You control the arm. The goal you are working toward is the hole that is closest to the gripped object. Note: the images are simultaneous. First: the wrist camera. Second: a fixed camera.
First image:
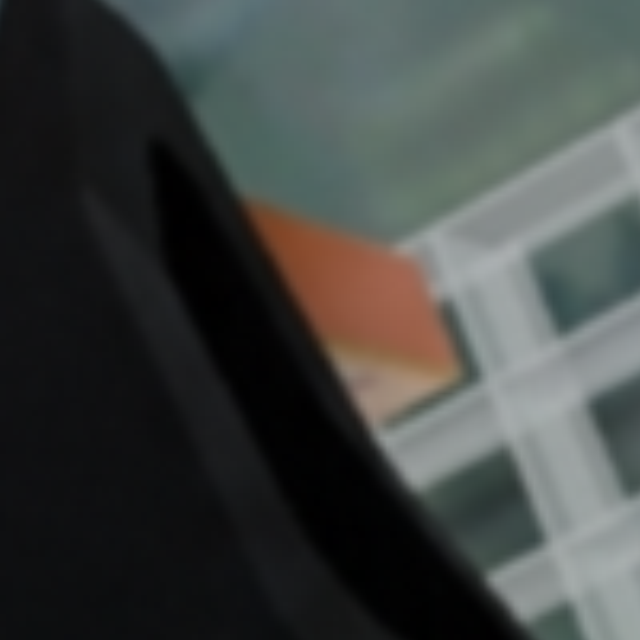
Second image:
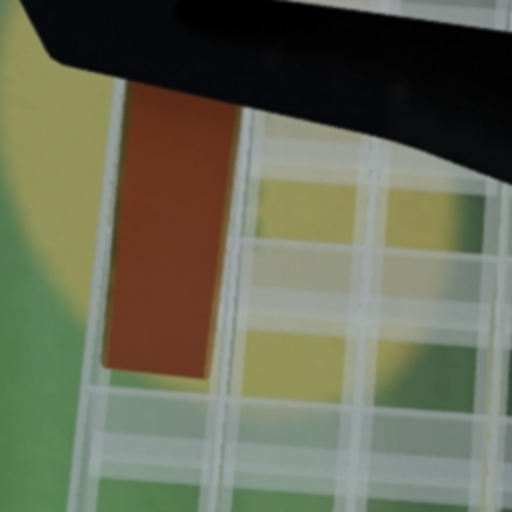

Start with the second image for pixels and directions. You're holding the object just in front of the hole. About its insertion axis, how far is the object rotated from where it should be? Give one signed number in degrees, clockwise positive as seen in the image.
+2°
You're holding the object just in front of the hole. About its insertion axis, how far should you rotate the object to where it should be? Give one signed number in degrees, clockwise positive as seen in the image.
-2°
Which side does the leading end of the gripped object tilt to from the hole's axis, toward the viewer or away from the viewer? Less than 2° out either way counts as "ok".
Toward
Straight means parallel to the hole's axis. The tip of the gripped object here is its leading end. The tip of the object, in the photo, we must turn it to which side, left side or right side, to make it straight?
right
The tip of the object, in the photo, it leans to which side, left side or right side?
left
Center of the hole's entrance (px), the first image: (368, 357)
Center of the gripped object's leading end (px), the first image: (355, 360)
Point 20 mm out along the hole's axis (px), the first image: (254, 333)
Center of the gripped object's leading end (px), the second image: (162, 309)
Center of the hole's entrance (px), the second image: (161, 312)
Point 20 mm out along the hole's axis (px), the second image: (163, 204)
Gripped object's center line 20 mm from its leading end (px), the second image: (175, 188)
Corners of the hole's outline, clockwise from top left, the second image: (105, 234), (230, 242), (219, 391), (92, 383)
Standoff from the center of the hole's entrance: 0.15 cm
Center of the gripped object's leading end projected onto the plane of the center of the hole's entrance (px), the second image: (162, 316)
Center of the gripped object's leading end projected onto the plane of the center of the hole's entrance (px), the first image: (363, 361)
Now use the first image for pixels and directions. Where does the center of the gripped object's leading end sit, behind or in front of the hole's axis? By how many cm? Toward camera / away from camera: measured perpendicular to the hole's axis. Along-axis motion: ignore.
0.04 cm behind
